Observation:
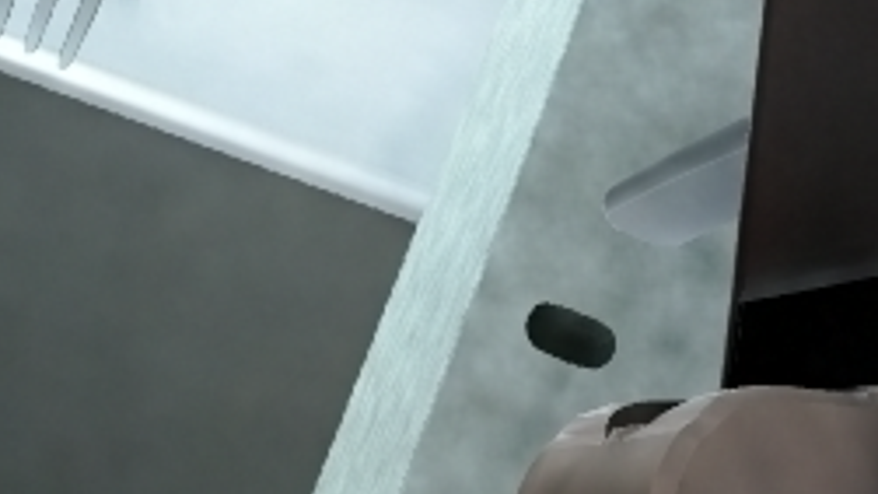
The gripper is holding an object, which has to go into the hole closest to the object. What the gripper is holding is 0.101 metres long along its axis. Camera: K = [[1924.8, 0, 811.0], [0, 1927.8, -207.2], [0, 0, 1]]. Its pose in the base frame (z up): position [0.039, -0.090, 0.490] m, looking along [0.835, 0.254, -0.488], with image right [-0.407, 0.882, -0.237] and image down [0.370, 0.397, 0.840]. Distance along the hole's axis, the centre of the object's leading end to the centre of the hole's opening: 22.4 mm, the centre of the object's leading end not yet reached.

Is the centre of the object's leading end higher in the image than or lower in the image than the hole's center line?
higher
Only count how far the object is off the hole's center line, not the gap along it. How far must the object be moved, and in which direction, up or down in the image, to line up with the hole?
6 mm down
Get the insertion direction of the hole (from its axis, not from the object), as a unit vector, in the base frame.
[1.00, 0.00, 0.00]
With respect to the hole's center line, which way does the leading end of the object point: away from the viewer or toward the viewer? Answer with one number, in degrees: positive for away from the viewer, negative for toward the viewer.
-9.1
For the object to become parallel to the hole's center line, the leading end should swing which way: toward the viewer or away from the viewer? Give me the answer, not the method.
away
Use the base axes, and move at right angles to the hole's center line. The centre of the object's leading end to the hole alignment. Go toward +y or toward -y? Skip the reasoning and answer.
+y
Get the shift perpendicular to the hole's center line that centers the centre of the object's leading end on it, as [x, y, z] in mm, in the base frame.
[0.0, 3.8, 4.1]
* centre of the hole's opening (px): (570, 336)
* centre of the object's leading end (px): (633, 222)
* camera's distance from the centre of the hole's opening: 16.4 cm
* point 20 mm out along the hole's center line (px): (653, 299)
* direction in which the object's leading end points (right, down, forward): [-0.53, 0.40, 0.74]
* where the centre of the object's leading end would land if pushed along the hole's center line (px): (543, 272)
